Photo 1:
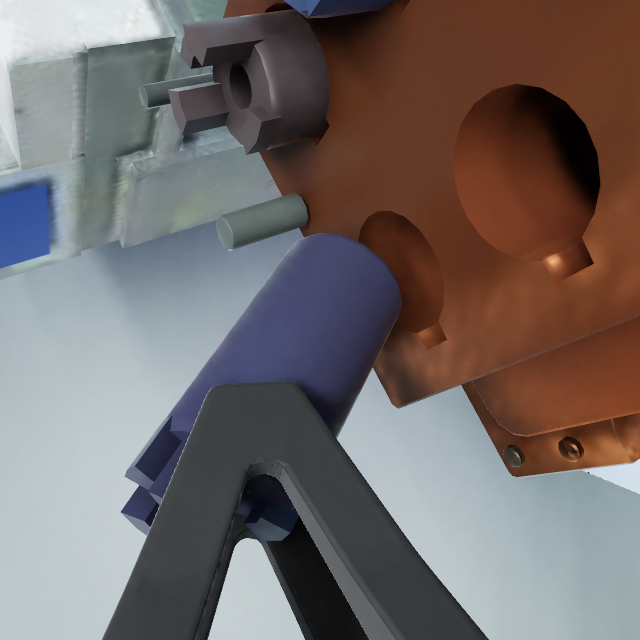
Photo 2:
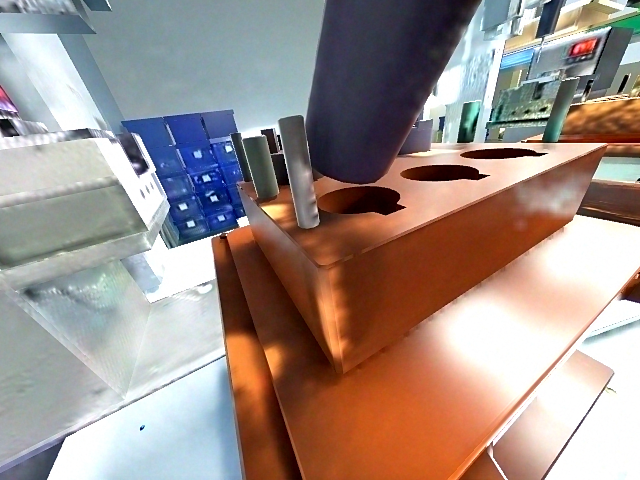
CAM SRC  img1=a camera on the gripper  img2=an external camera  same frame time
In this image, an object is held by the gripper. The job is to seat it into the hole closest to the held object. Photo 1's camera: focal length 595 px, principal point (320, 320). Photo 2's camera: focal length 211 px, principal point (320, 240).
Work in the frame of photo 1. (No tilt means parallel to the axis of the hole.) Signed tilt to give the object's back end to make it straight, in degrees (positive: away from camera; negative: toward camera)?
+14°
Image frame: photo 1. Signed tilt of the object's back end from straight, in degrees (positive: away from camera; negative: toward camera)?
-14°
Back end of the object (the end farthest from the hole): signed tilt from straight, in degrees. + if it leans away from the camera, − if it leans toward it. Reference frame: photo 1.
-14°
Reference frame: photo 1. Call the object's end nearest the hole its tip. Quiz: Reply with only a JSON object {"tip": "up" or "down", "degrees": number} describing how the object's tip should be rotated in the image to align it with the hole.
{"tip": "down", "degrees": 27}
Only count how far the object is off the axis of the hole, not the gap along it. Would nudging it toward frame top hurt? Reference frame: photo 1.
Yes
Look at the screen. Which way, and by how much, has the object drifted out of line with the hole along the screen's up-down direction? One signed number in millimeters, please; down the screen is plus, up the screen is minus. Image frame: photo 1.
-4.8 mm
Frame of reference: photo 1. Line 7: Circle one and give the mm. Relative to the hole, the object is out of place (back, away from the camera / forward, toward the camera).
Back, away from the camera, 3.0 mm
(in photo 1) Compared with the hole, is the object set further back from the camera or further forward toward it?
Further back
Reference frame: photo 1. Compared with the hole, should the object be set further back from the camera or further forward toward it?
Further forward
